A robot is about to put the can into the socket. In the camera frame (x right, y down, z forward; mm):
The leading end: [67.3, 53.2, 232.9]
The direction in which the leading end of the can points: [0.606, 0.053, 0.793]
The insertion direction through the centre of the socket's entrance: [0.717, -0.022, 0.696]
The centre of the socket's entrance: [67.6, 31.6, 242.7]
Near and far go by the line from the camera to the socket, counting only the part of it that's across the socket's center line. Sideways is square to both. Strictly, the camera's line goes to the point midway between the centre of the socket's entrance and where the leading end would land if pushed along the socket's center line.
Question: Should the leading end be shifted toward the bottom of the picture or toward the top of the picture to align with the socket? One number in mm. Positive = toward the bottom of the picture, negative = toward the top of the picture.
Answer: -22.5

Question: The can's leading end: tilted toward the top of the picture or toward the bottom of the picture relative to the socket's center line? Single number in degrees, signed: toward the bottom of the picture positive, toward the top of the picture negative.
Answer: 1.0

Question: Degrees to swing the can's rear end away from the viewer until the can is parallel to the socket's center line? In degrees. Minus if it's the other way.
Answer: 9.4
